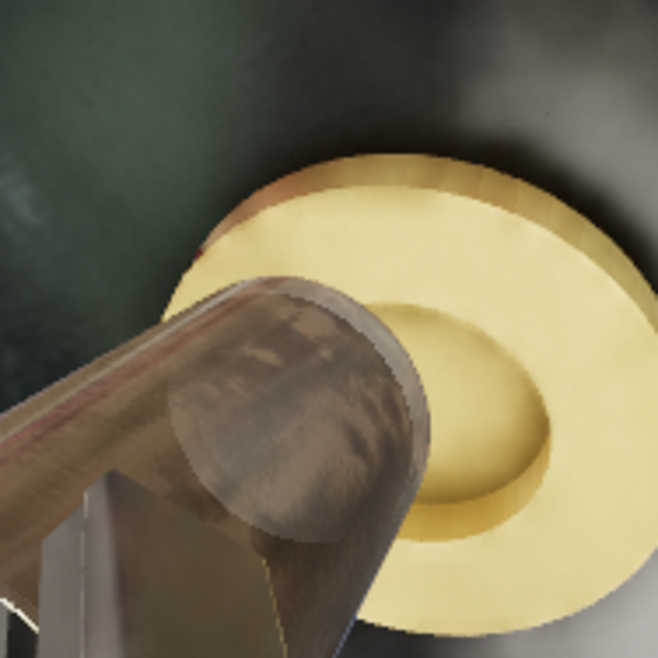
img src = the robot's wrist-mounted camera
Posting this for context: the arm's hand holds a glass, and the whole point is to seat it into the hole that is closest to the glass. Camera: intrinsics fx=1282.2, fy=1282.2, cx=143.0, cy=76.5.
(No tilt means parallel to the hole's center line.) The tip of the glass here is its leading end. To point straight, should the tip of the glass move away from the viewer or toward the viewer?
toward
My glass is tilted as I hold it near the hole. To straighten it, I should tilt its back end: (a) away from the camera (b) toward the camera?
a
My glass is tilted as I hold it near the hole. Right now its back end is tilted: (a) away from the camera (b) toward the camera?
b
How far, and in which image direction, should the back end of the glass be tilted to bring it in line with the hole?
12° to the right
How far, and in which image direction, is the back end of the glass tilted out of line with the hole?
12° to the left
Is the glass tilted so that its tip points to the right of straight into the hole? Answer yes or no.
yes
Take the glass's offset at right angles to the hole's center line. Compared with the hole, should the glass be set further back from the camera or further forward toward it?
Further back
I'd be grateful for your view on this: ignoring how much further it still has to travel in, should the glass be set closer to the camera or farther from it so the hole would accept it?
farther
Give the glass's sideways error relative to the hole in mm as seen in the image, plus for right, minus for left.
-19.5 mm
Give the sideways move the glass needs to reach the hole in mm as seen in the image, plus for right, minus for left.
+19.5 mm
